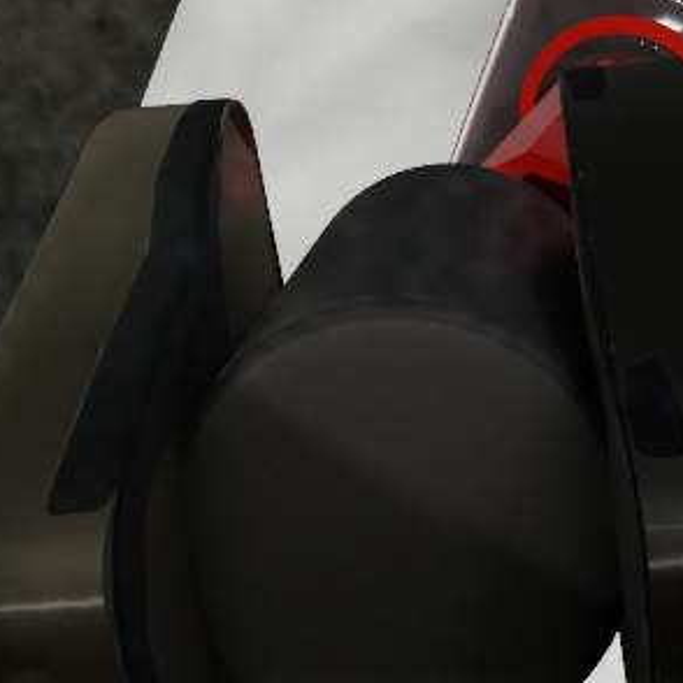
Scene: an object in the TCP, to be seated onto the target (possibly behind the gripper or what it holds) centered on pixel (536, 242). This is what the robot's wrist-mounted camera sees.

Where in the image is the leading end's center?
(452, 314)
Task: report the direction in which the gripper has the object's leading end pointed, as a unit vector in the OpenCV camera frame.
[0.02, -0.12, 0.99]
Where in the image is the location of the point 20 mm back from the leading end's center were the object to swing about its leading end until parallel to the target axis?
(334, 478)
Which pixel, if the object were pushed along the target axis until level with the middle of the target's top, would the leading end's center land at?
(540, 191)
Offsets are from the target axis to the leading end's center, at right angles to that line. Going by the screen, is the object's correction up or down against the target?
The correction is down on the screen.
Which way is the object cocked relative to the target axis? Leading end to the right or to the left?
Left
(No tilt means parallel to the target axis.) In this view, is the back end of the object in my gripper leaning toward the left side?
No
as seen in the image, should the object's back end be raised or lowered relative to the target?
it should be lowered.
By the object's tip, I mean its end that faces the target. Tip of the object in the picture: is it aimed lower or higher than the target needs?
lower
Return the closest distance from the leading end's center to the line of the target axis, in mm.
4
